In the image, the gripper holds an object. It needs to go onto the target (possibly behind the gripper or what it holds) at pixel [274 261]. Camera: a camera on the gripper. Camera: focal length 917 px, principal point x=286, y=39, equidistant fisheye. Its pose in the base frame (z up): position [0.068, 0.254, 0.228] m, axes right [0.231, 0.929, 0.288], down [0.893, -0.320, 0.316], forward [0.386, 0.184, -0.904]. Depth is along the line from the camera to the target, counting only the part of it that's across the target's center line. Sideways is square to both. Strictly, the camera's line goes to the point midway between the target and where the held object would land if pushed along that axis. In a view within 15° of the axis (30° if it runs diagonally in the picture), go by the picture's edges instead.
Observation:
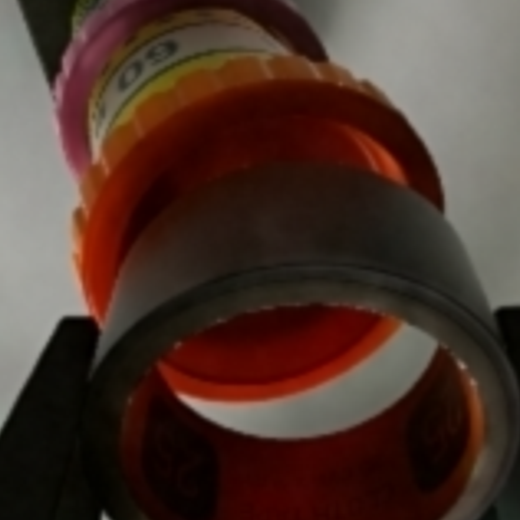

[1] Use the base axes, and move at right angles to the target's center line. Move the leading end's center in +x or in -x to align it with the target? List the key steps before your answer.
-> Move right ≈ 1.3 mm, along [-0.14, 0.99, 0.00]
Move away from the camera ≈ -5.1 mm, along [0.99, 0.14, 0.00]
x: 1.3 × -0.14 + -5.1 × 0.99 = -5.2 mm
Final answer: -x
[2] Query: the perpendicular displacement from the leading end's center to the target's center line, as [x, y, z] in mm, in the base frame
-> [-5.2, 0.6, 0.0]
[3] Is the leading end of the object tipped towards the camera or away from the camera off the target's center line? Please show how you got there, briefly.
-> Leading end at x=296, y=325
20 mm back along its center line: x=303, y=423
If it were straight, that would be at x=350, y=428
The difference has a component of 20.5 px towards the camera
At about 6.18 px/mm, that's 20.5 / 6.18 = 3.3 mm
Its tail end leans asin(3.3 / 20) = 9° that way, so its leading end points away from the camera
Final answer: Away
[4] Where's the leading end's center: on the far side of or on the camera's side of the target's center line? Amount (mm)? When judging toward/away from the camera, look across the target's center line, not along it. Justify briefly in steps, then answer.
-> Leading end at x=296, y=325, target at x=274, y=261
Gap along the axis ≈ 7.3 mm
Pushed straight on, it lands at x=279, y=293
Its miss has a component of 30.5 px away from the camera
Scale that way ≈ 6.03 px/mm
Offset = 30.5 / 6.03 = 5.1 mm
Final answer: Far side, 5.1 mm
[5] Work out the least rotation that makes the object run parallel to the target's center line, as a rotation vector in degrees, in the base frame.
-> [-13, 8, 0]
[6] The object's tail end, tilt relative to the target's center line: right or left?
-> Left
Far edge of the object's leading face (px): x=358, y=451
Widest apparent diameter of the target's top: 379 px
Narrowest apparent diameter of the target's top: 306 px
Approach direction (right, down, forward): [-0.29, -0.32, 0.90]
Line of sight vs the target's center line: 36 degrees
